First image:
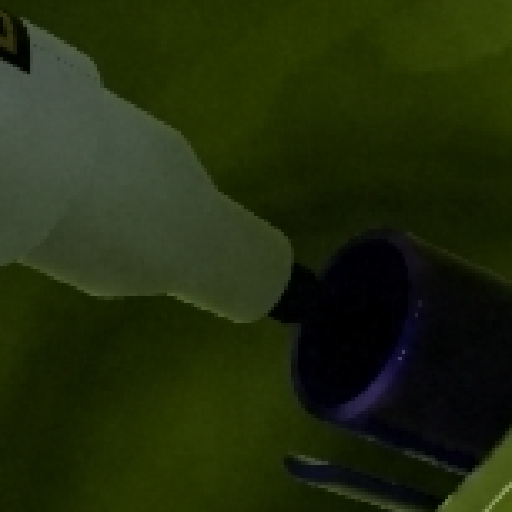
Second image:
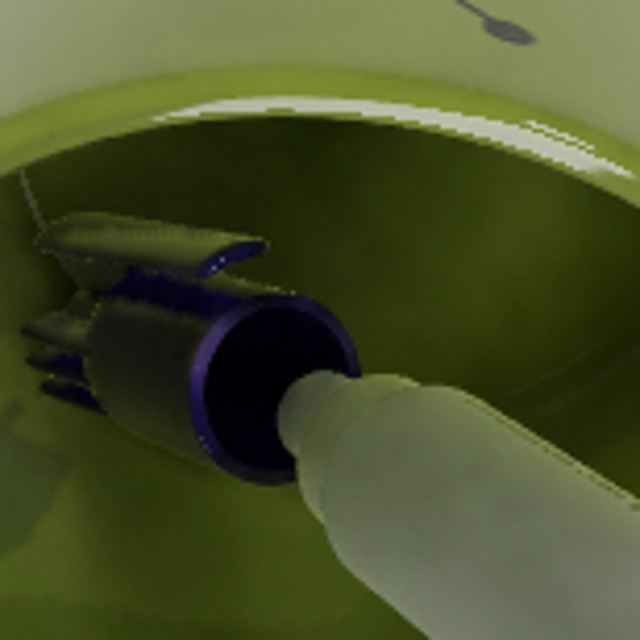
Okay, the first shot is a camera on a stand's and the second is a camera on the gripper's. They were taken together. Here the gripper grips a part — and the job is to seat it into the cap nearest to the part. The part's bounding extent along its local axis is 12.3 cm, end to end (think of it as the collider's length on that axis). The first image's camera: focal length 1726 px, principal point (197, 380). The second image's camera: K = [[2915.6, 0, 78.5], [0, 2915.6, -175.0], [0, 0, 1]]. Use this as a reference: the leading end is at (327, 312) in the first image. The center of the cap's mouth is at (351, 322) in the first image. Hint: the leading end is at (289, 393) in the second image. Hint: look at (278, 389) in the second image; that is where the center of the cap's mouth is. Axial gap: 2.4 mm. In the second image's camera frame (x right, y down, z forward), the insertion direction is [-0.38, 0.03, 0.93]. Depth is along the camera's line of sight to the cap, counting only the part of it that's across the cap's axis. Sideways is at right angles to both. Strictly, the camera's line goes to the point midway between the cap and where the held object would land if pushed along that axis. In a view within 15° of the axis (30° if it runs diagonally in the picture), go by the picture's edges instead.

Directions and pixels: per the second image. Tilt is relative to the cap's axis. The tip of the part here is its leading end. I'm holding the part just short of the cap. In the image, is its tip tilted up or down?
Up
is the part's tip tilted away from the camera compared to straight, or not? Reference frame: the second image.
yes
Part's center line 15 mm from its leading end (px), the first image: (180, 236)
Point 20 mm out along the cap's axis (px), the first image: (128, 229)
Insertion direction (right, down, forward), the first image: [0.82, 0.31, 0.49]
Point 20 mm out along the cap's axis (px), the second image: (397, 428)
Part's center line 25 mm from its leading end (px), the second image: (404, 477)
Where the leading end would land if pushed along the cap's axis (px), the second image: (276, 389)
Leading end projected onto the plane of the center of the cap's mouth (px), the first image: (352, 323)
